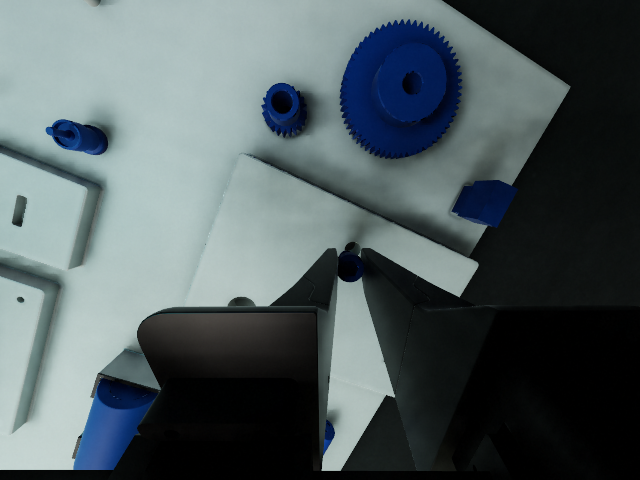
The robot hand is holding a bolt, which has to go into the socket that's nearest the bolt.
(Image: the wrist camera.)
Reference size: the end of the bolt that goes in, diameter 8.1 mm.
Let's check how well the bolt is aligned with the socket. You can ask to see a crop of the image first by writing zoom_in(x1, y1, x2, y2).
zoom_in(280, 210, 380, 310)
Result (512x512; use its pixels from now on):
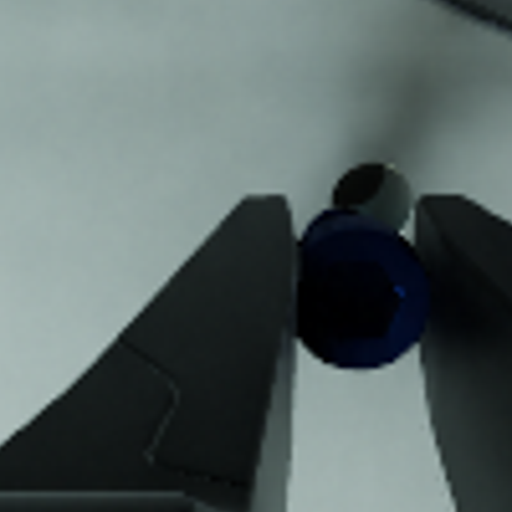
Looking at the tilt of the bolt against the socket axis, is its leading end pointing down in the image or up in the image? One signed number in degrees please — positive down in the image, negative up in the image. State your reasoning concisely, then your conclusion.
Leading end at [338, 243]
20 mm back along its center line: [351, 280]
If it were straight, that would be at [377, 307]
The difference has a component of 26.2 px up in the image
At about 10.16 px/mm, that's 26.2 / 10.16 = 2.6 mm
Its rear end leans asin(2.6 / 20) = 7° that way, so its leading end points down in the image
=> 7
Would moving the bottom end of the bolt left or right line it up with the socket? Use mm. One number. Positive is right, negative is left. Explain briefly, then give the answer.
Leading end at [338, 243], socket at [372, 203]
Gap along the axis ≈ 1.0 mm
Pushed straight in, it lands at [337, 241]
Its miss has a component of 34.3 px left
Scale that way ≈ 8.95 px/mm
Offset = 34.3 / 8.95 = 3.8 mm
=> 3.8
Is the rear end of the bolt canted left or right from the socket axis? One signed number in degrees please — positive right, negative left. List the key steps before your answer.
Leading end at [338, 243]
20 mm back along its center line: [351, 280]
If it were straight, that would be at [377, 307]
The difference has a component of 25.7 px left
At about 10.6 px/mm, that's 25.7 / 10.6 = 2.4 mm
Its rear end leans asin(2.4 / 20) = 7° that way, so its leading end points right
=> -7
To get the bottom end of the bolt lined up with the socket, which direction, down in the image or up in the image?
up
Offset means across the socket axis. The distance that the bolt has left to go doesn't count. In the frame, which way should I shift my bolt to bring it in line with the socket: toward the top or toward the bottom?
top
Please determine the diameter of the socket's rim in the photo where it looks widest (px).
82 px
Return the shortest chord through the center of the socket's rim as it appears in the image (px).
77 px
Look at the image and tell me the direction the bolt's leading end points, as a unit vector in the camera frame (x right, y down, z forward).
[0.05, -0.10, 0.99]
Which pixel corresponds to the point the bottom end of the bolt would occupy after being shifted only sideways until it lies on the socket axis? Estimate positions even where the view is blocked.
[374, 205]
